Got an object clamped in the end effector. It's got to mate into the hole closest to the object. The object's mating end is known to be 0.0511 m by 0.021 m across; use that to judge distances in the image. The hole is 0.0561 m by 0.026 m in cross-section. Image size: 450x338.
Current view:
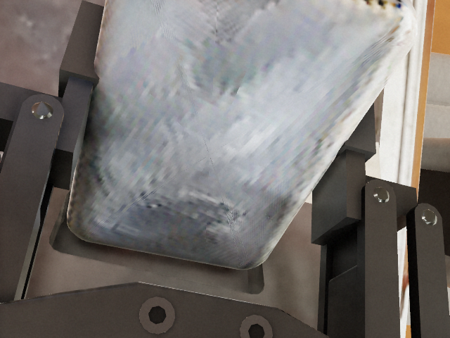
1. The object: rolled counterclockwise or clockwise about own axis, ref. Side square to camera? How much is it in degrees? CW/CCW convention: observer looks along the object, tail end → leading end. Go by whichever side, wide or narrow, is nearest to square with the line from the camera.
counterclockwise, 10°

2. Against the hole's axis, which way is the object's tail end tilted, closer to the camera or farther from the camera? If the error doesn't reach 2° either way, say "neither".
closer

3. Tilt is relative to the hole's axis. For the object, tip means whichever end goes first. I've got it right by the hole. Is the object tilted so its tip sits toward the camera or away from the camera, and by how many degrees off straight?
Tip away from the camera, 13°

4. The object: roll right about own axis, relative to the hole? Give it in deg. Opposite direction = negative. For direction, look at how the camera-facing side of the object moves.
+2

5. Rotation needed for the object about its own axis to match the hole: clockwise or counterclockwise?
clockwise

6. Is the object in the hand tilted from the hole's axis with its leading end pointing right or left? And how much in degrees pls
0°
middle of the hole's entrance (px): (164, 239)
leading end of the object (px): (169, 228)
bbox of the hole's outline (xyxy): [44, 185, 266, 297]
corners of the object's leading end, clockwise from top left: (91, 185), (249, 216), (250, 274), (76, 244)
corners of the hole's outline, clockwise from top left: (69, 185), (258, 231), (266, 297), (44, 249)
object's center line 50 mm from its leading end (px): (220, 81)
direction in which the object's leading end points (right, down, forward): [-0.27, 0.67, 0.69]
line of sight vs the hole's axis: 49°
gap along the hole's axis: 3.3 mm
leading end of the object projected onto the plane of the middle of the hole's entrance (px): (166, 237)
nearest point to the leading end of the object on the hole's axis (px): (167, 230)
